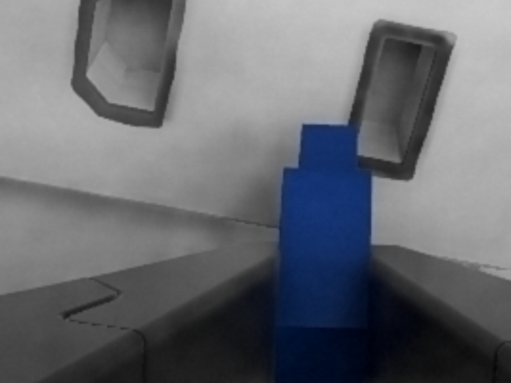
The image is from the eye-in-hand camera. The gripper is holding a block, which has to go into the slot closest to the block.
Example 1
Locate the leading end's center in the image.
(327, 182)
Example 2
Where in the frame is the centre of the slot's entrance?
(394, 103)
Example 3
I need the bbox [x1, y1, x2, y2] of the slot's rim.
[351, 36, 439, 167]
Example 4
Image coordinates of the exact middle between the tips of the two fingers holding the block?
(332, 275)
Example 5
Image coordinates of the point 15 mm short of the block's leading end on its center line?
(323, 274)
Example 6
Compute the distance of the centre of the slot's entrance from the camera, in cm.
12.0 cm
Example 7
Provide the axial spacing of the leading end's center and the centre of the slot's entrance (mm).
10.9
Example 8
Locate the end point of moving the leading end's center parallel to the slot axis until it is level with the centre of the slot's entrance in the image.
(328, 135)
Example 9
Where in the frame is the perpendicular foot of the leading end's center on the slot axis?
(399, 148)
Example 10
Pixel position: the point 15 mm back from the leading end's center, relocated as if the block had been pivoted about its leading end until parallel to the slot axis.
(324, 262)
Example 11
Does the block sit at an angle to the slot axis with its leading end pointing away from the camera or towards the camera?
Towards
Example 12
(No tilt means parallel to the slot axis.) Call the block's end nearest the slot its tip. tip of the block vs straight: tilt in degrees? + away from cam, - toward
-6.5°
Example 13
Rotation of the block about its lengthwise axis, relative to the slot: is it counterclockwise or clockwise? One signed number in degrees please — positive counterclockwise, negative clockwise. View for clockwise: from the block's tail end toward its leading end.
10.5
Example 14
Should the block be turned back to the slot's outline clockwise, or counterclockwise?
clockwise
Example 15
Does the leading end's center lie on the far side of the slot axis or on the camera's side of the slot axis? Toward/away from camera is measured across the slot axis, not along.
Far side
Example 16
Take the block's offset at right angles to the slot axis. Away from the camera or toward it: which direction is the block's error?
Away from the camera.
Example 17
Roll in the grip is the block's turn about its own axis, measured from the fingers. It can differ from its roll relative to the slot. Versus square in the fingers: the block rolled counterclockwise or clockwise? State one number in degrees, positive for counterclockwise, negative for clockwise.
0.2
